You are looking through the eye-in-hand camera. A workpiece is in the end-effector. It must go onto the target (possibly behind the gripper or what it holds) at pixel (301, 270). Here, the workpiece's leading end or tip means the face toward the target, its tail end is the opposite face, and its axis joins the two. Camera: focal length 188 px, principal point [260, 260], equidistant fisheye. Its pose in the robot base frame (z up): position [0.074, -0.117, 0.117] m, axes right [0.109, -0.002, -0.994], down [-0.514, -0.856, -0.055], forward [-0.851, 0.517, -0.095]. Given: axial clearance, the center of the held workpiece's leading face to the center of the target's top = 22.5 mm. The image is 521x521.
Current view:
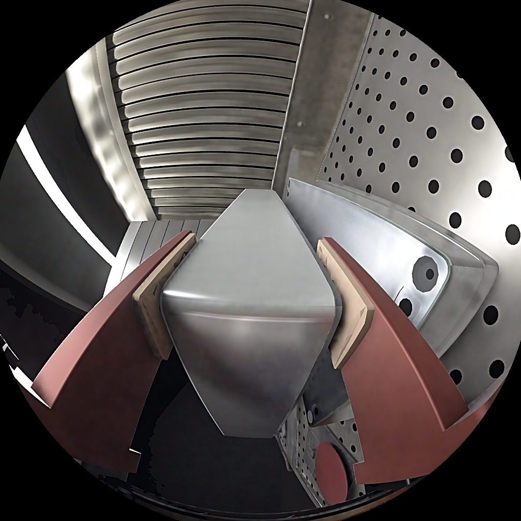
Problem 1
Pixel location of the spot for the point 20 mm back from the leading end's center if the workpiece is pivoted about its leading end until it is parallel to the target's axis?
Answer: [256, 284]
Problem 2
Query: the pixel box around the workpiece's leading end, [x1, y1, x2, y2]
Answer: [268, 190, 345, 437]
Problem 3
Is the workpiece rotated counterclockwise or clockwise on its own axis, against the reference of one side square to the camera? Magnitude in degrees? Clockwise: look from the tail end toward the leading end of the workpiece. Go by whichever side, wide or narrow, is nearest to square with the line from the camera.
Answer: 34 degrees clockwise
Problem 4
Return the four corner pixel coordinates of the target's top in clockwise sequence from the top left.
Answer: [288, 176], [457, 262], [308, 429], [275, 271]
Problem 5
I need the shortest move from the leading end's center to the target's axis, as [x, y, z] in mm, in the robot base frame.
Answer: [14.5, 9.6, 0.0]
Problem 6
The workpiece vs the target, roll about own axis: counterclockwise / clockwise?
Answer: Counterclockwise
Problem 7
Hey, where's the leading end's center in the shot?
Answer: [276, 284]
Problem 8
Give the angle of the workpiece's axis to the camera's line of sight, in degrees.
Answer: 84
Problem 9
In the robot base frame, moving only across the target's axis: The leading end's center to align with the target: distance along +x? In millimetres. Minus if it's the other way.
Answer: +14.5
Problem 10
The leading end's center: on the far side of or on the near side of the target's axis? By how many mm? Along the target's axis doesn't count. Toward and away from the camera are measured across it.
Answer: Can't tell exactly from this view: somewhere between 6.0 mm to the far side and 20.0 mm to the far side. I'd look again from closer, or from another side.
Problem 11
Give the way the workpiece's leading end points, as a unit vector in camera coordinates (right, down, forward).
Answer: [1.00, 0.05, 0.02]
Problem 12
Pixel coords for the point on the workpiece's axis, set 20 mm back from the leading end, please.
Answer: [256, 284]
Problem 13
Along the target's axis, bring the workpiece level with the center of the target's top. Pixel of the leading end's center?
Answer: [298, 285]
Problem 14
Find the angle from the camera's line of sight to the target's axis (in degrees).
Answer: 72
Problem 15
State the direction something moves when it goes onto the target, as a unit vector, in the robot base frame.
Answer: [0.00, 0.00, -1.00]
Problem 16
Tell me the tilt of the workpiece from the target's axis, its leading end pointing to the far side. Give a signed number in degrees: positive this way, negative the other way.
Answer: -5
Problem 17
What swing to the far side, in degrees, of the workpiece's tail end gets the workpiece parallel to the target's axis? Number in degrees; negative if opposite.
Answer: -5
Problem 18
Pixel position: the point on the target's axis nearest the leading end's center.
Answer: [279, 269]
